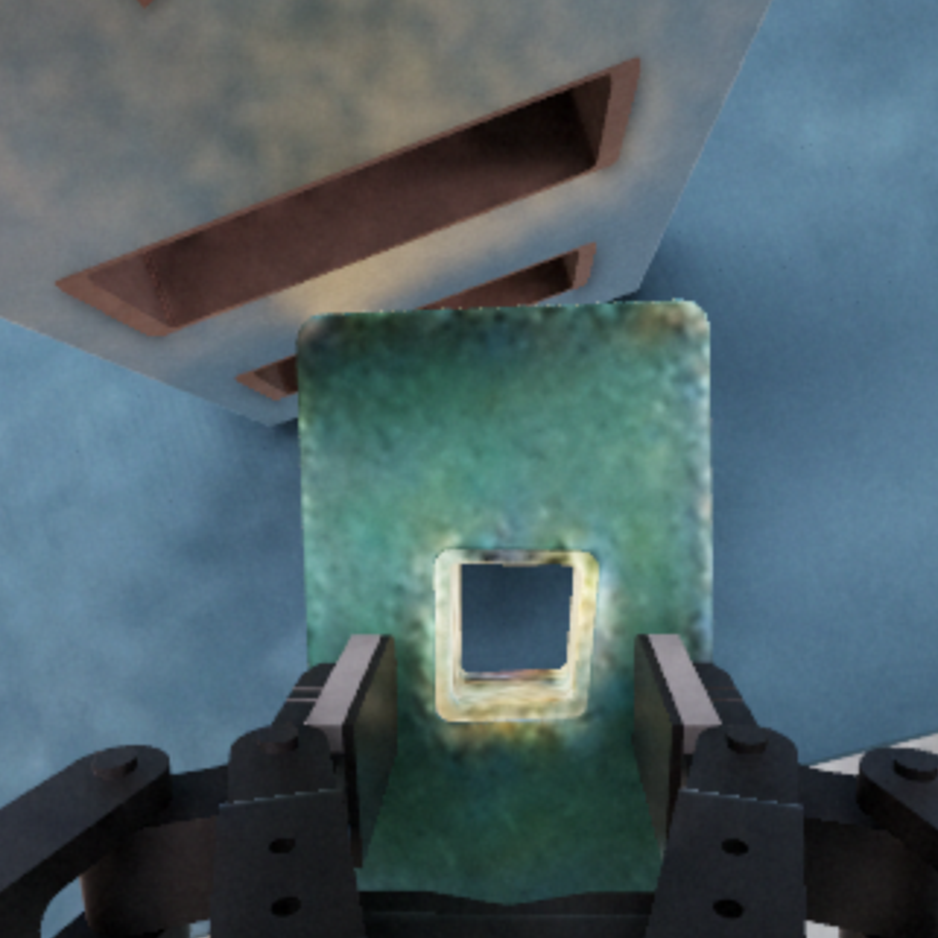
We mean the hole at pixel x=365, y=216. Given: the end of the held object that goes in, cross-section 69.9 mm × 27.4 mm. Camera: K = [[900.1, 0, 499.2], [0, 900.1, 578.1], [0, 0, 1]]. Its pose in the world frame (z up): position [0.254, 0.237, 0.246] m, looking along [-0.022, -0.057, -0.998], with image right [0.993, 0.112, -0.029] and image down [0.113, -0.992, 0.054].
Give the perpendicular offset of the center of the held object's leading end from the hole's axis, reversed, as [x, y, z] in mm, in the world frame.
[-14.2, -7.0, 33.0]
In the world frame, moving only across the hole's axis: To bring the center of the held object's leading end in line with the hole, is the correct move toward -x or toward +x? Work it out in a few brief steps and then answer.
Move to the right ≈ -15.5 mm, along [0.90, 0.44, 0.01]
Move further from the camera ≈ -33.2 mm, along [0.01, 0.00, -1.00]
x: -15.5 × 0.9 + -33.2 × 0.01 = -14.3 mm
=> -x
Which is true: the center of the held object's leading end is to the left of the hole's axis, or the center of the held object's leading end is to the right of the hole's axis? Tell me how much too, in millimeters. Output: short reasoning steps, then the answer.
Leading end at (503, 315), hole at (365, 216)
Gap along the axis ≈ 12.5 mm
Pushed straight in, it lands at (480, 249)
Its miss has a component of 96.2 px to the right
Scale that way ≈ 6.21 px/mm
Offset = 96.2 / 6.21 = 15.5 mm
=> right, 15.5 mm
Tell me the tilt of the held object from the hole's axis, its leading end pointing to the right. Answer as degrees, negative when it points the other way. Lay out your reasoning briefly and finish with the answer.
Leading end at (503, 315)
50 mm back along its center line: (510, 589)
If it were straight, that would be at (597, 576)
The difference has a component of 86.5 px to the left
At about 5.42 px/mm, that's 86.5 / 5.42 = 16.0 mm
Its rear end leans asin(16.0 / 50) = 19° that way, so its leading end points to the right
=> 19
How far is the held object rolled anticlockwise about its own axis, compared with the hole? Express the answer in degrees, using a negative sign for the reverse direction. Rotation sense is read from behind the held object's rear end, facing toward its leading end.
1
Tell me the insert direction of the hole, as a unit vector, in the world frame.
[-0.44, 0.90, 0.00]
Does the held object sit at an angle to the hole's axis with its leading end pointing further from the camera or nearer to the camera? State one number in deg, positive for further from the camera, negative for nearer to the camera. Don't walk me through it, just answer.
-5
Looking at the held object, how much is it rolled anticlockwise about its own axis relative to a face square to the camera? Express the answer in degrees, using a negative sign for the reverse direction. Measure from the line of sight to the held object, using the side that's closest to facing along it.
1
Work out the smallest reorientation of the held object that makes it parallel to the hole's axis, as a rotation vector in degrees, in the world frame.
[-4, -2, 19]
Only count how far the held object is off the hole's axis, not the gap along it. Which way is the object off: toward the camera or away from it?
Away from the camera, 33.2 mm.
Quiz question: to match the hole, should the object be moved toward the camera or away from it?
Toward it
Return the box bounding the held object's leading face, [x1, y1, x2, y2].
[303, 296, 703, 330]
